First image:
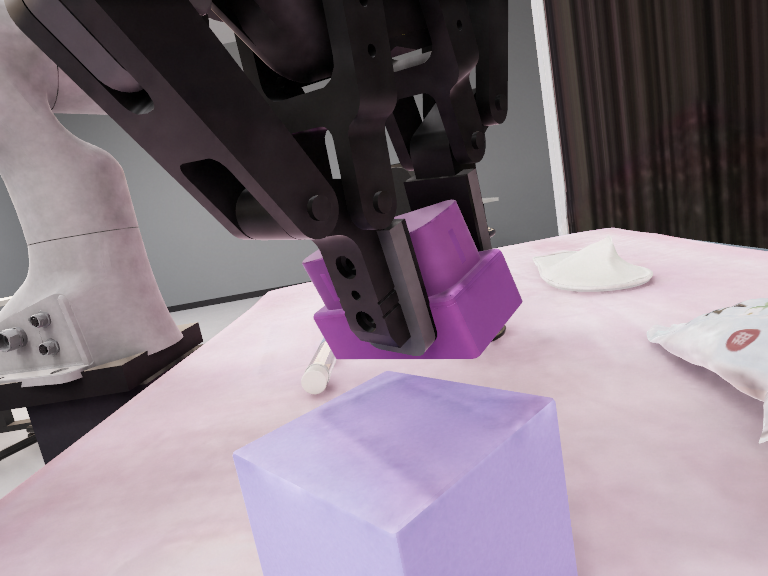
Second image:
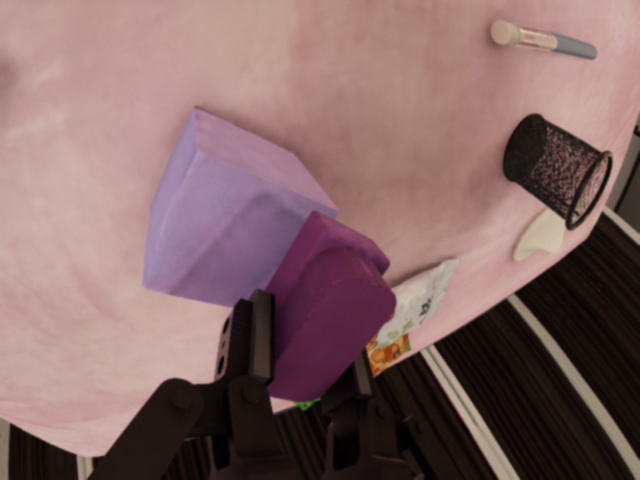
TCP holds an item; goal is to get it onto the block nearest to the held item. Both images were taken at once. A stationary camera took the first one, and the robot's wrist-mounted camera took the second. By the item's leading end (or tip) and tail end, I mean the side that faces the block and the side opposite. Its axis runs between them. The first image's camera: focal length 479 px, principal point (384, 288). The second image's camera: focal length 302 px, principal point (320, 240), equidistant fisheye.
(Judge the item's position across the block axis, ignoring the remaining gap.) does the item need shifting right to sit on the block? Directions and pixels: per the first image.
no

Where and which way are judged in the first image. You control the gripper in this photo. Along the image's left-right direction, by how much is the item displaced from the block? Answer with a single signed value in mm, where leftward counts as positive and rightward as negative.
-15 mm

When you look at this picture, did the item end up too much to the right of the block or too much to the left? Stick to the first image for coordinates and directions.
right

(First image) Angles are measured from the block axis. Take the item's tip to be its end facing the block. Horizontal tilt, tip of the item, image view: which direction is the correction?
Left

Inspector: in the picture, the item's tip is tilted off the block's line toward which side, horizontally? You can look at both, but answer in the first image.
Right

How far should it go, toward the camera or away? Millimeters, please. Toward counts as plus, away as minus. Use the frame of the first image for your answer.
+21 mm

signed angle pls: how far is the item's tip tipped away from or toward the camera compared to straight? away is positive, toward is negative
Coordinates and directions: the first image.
+6.9°

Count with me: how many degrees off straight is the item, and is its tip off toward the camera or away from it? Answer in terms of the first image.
6.9 degrees, away from the camera.
